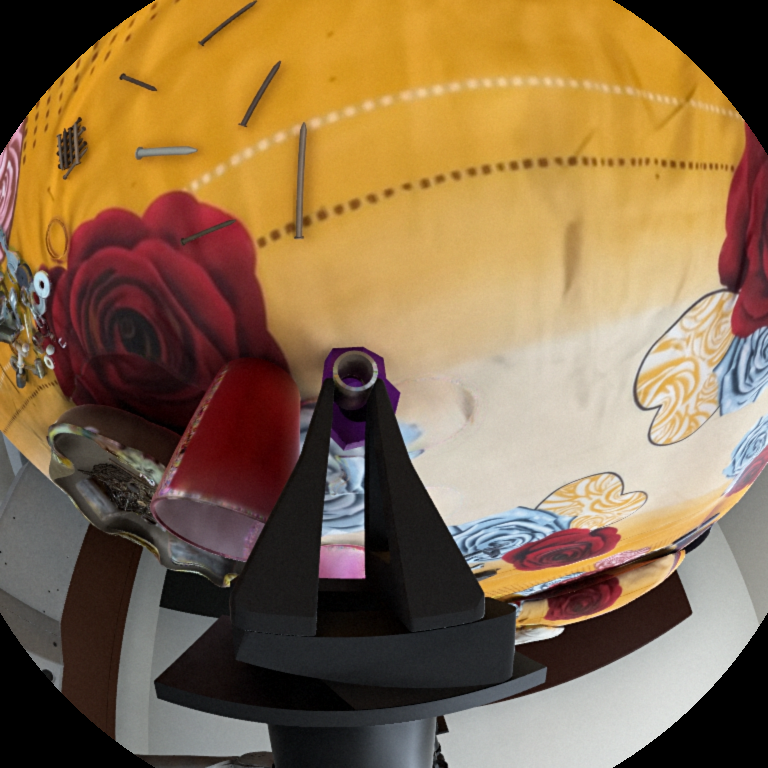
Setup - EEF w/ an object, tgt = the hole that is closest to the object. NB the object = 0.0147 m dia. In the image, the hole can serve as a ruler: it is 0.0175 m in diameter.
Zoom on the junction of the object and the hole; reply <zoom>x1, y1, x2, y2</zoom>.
<zoom>280, 330, 400, 450</zoom>
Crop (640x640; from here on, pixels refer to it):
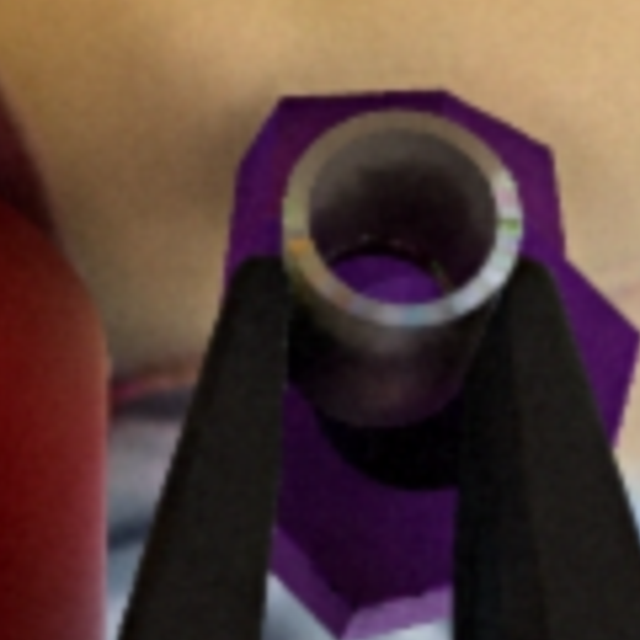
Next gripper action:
Tilt the object's back end 4 degrees toward the camera, pivoting on its leading end. Shift the object 4.3 mm right. Then slide it straight in.
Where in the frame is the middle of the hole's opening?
[420, 382]
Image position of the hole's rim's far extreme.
[450, 281]
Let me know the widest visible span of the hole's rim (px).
222 px
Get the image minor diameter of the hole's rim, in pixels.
212 px
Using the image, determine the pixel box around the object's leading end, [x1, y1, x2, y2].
[275, 239, 477, 428]
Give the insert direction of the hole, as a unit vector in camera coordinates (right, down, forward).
[-0.17, 0.32, 0.93]
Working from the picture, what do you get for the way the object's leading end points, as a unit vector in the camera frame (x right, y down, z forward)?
[-0.18, 0.38, 0.91]
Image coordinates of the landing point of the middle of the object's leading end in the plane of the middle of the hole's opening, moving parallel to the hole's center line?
[367, 370]
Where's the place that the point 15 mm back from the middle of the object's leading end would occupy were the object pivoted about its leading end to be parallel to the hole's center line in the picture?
[393, 263]
